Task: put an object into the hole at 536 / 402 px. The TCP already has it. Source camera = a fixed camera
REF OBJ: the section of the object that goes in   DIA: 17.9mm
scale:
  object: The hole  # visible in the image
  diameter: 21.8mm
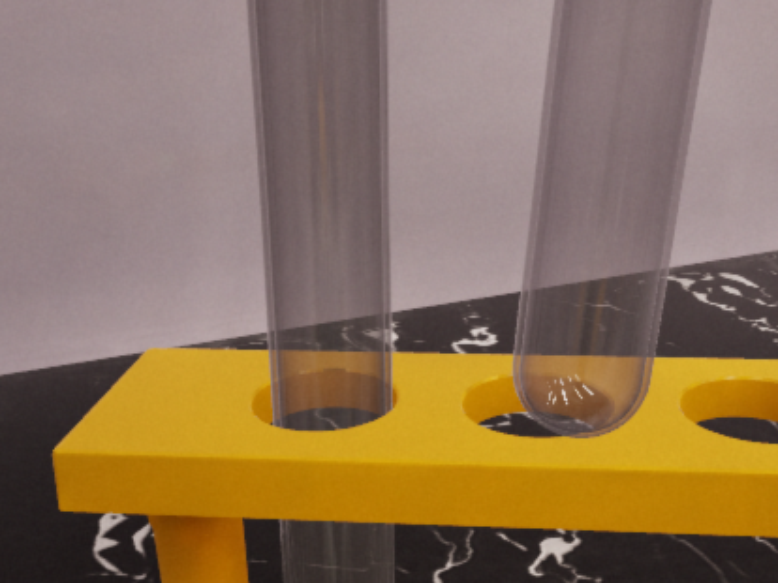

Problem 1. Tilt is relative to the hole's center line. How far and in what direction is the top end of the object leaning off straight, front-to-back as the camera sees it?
5° away from the camera

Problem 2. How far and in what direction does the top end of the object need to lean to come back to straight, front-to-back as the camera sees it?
5° toward the camera

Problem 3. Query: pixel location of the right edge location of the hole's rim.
(612, 405)

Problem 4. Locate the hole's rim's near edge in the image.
(534, 436)

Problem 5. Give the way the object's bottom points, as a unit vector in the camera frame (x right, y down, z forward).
[-0.08, 0.94, 0.32]

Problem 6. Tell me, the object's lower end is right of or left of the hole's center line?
right

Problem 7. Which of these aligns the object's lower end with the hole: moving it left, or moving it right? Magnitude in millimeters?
left, 5.1 mm

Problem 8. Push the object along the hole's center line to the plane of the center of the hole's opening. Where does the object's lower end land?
(571, 445)

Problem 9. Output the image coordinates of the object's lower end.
(572, 432)

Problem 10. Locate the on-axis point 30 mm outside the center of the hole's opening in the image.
(542, 202)

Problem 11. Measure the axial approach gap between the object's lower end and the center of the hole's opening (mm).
2.0 mm

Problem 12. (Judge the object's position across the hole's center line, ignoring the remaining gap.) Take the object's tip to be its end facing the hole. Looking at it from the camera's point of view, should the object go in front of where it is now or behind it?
behind

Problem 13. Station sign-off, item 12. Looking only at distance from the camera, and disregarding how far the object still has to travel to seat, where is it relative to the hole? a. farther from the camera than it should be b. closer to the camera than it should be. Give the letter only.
b
